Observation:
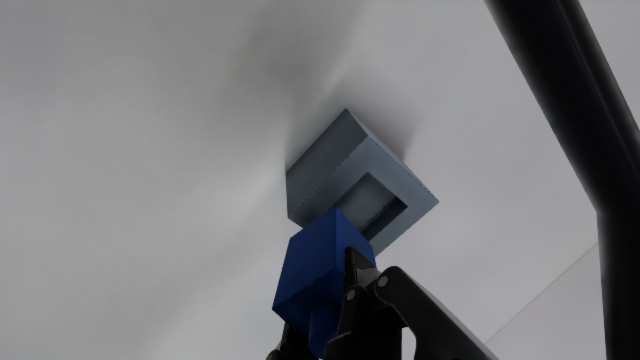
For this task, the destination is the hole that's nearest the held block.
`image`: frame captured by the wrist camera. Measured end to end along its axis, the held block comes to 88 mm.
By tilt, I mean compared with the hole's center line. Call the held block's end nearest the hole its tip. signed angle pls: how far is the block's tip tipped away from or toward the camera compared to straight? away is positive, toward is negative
+9°
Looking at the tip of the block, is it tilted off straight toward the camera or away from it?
Away
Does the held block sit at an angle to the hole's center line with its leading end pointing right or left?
Right
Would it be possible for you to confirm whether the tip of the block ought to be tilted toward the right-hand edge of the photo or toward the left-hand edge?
It ought to be tilted toward the left-hand edge.
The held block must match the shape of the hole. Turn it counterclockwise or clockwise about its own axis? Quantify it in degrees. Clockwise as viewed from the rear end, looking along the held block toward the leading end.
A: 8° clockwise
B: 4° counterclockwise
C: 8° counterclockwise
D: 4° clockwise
C
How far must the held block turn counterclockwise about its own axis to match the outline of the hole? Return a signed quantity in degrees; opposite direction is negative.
8
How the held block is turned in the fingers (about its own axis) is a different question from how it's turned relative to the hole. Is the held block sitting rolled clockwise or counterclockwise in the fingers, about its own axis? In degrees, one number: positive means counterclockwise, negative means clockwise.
-8
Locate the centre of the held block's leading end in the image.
(331, 242)
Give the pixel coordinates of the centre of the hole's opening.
(365, 211)
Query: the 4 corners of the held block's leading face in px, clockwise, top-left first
(289, 238), (335, 204), (372, 246), (327, 276)
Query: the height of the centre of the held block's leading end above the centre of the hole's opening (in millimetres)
23.6 mm
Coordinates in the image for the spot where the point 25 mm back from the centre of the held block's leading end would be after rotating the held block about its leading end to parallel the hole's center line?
(336, 266)
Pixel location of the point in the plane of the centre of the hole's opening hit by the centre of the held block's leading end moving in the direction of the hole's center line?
(326, 224)
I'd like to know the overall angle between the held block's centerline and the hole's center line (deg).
12°
